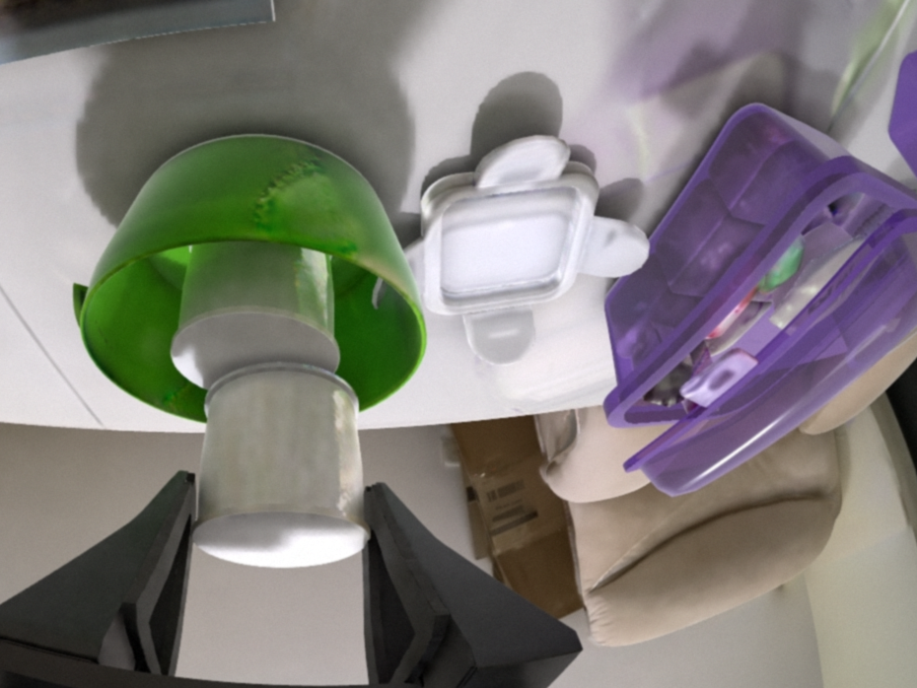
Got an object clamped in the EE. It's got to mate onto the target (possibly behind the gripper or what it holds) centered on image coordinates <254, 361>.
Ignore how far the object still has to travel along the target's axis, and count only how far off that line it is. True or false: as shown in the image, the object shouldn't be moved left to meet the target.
False

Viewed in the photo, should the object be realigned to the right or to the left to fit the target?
Left

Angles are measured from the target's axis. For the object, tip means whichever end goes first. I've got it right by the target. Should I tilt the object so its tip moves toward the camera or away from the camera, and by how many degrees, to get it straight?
Tip toward the camera, 7°

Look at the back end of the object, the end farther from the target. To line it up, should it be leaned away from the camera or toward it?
Away

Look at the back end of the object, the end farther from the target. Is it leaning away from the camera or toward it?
Toward it

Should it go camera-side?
Yes.

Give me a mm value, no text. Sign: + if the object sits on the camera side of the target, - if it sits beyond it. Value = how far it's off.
-21.4
